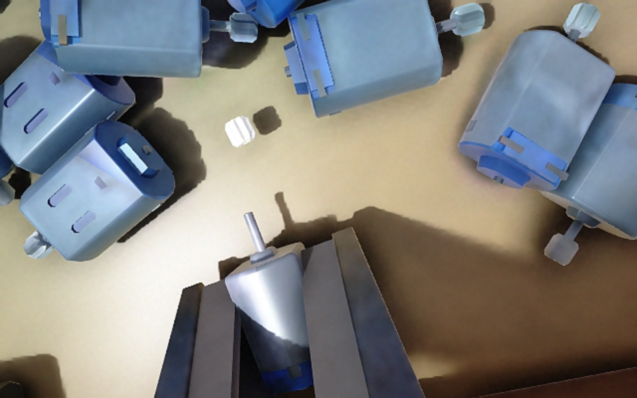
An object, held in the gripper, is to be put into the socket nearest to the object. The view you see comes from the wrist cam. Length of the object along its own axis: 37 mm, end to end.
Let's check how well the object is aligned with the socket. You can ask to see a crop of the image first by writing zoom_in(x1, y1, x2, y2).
zoom_in(100, 70, 370, 340)
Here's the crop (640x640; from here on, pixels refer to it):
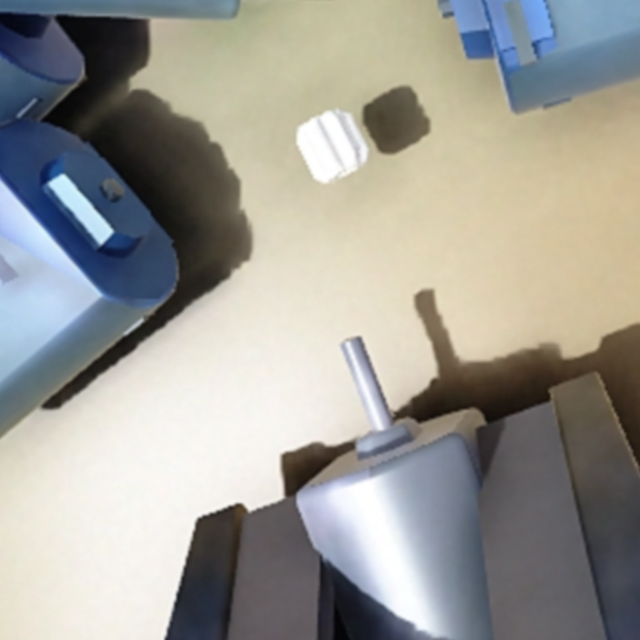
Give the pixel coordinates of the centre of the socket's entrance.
[346, 172]
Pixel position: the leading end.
[349, 337]
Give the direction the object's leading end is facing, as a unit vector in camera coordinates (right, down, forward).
[-0.36, -0.93, -0.03]
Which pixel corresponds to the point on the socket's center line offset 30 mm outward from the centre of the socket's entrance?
[507, 484]
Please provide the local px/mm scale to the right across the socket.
11.8
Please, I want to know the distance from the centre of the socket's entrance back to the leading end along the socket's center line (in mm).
12.6
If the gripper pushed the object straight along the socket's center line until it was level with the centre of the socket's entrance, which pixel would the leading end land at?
[280, 204]
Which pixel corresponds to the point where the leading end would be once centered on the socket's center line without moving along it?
[414, 304]
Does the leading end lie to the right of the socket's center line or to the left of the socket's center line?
Left
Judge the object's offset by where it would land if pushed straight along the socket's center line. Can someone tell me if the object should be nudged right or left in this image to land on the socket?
It should be nudged right.
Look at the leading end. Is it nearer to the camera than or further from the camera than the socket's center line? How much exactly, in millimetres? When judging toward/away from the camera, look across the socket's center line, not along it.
0.3 mm nearer
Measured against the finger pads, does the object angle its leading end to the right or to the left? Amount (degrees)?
0°
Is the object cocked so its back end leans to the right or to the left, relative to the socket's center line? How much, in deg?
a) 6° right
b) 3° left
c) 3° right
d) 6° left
d
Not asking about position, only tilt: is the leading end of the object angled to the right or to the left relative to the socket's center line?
Right
